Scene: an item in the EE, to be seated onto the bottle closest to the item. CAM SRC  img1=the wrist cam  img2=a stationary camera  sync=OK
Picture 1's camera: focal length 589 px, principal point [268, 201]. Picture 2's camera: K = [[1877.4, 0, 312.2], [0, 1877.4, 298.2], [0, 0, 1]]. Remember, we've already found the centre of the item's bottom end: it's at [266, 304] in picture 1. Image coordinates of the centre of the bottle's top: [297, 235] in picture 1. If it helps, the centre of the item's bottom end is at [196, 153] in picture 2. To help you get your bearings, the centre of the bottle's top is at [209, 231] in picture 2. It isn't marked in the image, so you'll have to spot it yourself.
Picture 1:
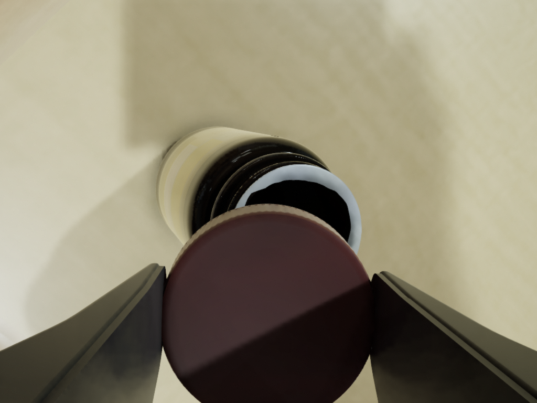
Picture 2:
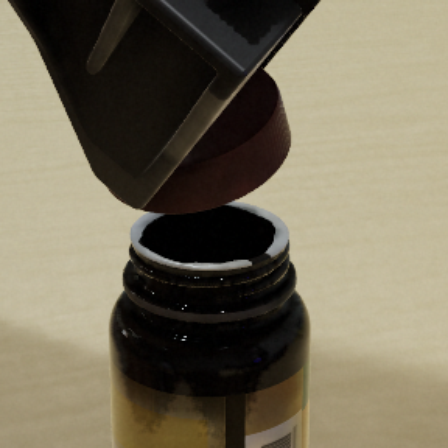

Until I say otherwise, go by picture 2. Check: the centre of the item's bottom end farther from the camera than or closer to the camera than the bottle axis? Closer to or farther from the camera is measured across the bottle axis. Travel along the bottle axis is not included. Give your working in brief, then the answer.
Picture 2: leading end at [196, 153], bottle at [209, 231]
Picture 1: leading end at [266, 304], bottle at [297, 235]
Let g be the gap along the axis, d the offset away from picture 2's camera, and s the offset to the right in picture 2
s ≈ -2.6 mm
In picture 2 it looks 16.5 mm out along the axis: 0.9 g + 0.44 d = 16.5
In picture 1 it looks 15.1 mm across the axis (down is positive): -0.88 d + 0.48 s = 15.1
Solving: g = 27.4 mm, d = -18.6 mm
Final answer: Closer
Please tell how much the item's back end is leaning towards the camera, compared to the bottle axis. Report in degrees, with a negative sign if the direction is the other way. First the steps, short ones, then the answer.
If it were straight, the item would be seen about 67° from end-on
It's seen about 55° from end-on
Its back end leans 67 - 55 = 12° closer to the camera, so its leading end points farther from the camera
Final answer: 12
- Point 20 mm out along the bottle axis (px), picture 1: [331, 255]
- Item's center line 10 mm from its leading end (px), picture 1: [268, 318]
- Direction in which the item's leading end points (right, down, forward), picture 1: [-0.04, -0.09, 0.99]
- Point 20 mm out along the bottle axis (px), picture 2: [209, 150]
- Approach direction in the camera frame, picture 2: [-0.02, 0.88, 0.47]
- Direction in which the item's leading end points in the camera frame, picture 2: [0.17, 0.75, 0.64]
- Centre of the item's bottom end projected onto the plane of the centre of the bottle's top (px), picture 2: [197, 269]
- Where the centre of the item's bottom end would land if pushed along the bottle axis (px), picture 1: [230, 268]
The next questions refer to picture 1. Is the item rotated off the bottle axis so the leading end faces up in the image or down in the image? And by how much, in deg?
Down, 5 degrees
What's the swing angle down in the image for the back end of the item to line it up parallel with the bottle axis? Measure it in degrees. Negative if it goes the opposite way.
5
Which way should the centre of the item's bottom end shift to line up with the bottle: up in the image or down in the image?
Up
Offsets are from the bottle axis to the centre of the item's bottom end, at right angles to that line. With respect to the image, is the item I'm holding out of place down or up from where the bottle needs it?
down
